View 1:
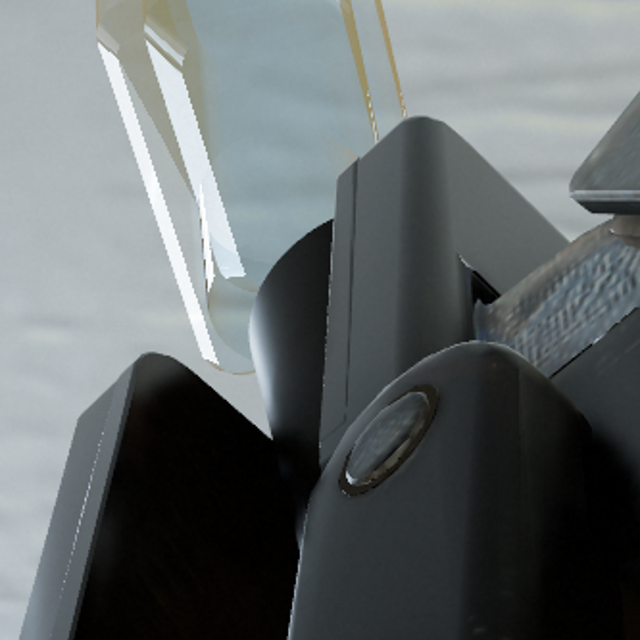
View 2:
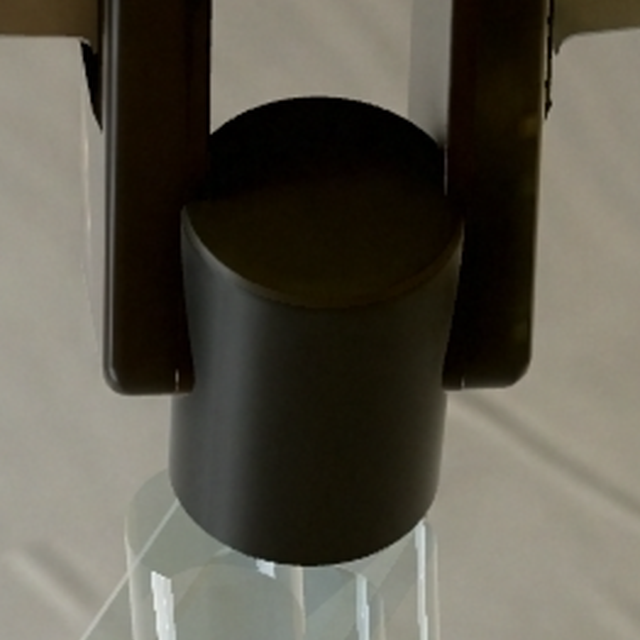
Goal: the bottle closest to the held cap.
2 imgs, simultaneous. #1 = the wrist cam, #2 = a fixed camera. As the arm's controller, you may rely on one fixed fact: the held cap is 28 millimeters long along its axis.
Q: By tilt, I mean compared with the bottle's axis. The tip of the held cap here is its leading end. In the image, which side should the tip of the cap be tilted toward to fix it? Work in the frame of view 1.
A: Right

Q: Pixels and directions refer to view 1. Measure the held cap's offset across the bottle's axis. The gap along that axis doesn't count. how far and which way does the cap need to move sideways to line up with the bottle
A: 6 mm left

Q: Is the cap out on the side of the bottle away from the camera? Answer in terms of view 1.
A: No

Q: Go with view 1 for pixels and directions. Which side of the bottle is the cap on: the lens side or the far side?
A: the lens side
